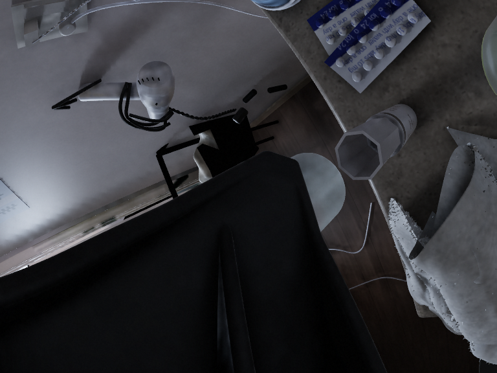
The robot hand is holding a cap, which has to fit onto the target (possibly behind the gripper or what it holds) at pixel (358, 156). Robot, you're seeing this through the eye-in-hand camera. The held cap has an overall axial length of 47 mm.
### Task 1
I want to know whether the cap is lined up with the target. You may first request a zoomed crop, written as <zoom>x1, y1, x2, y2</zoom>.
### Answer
<zoom>260, 90, 410, 240</zoom>
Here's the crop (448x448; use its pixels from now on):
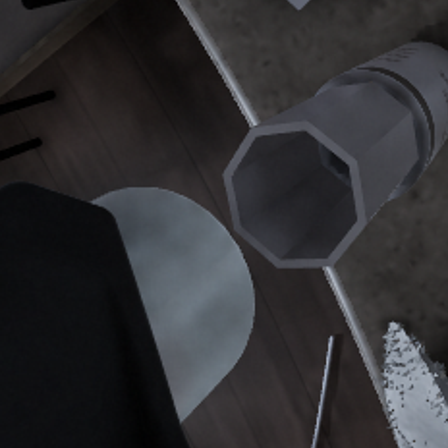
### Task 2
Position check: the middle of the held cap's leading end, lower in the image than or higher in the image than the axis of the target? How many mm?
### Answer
lower, 9.6 mm
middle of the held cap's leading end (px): (162, 285)
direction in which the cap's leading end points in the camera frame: [0.68, -0.36, 0.64]
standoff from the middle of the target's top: 23.2 mm
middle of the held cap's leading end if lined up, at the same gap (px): (230, 246)
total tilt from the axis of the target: 1°
